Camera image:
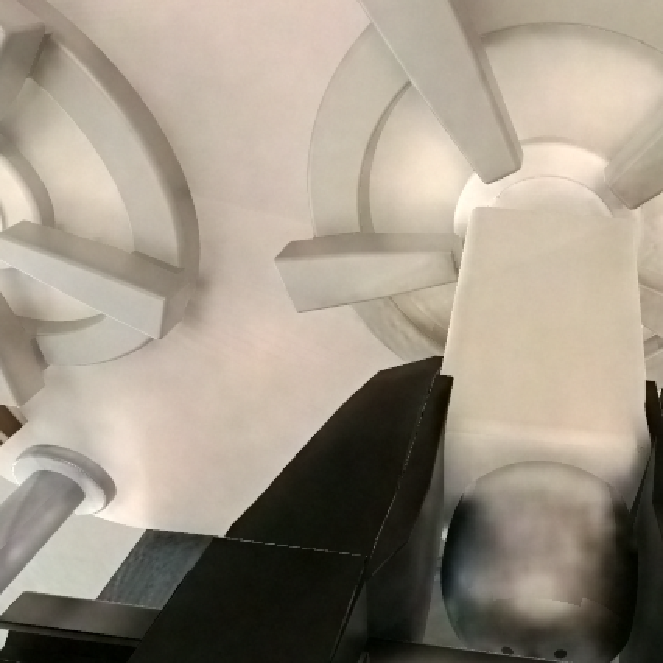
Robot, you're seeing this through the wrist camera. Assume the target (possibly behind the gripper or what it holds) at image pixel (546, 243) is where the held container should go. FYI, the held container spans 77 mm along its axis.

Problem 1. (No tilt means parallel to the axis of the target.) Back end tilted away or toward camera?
away
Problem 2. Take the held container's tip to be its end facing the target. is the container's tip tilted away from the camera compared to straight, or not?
no
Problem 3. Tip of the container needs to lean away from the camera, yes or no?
Yes
